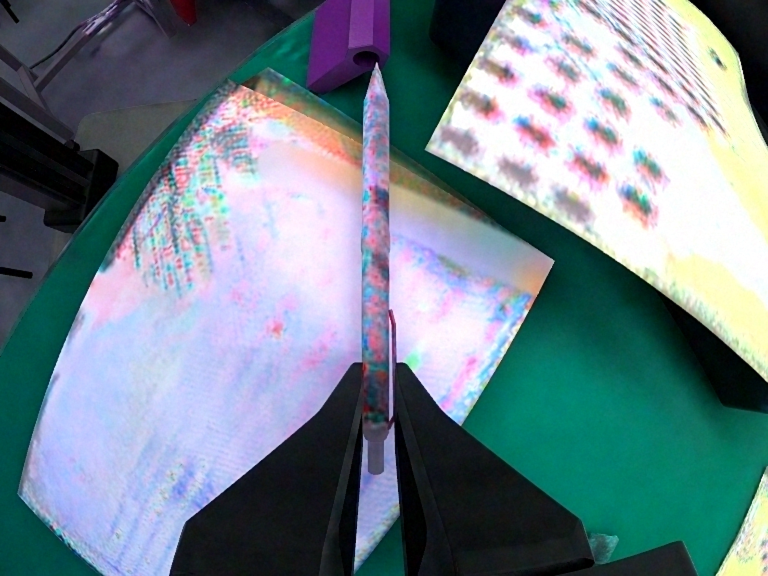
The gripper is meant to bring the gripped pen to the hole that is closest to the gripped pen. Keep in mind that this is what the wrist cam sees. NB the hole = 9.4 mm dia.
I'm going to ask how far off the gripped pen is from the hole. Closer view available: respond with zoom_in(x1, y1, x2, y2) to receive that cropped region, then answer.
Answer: zoom_in(340, 10, 450, 120)
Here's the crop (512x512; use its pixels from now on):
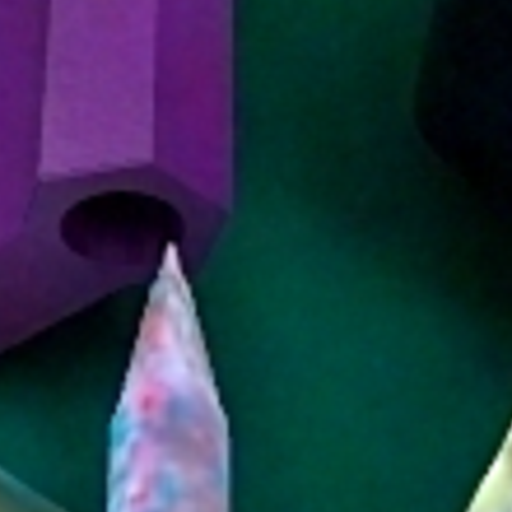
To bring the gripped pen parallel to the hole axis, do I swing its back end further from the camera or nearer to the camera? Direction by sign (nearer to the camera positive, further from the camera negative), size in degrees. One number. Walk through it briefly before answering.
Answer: Leading end at [170, 246]
20 mm back along its center line: [170, 475]
If it were straight, that would be at [167, 466]
The difference has a component of 9.9 px further from the camera
At about 7.18 px/mm, that's 9.9 / 7.18 = 1.4 mm
Its back end leans asin(1.4 / 20) = 4° that way, so its leading end points nearer to the camera
Answer: 4
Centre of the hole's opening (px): [122, 229]
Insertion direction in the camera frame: [0.00, -0.99, 0.10]
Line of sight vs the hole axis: 51 deg
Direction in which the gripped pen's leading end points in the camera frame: [0.00, -1.00, 0.03]
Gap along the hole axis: 2.6 mm
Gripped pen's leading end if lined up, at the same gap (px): [121, 254]
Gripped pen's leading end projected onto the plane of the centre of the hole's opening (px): [171, 221]
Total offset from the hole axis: 3.8 mm
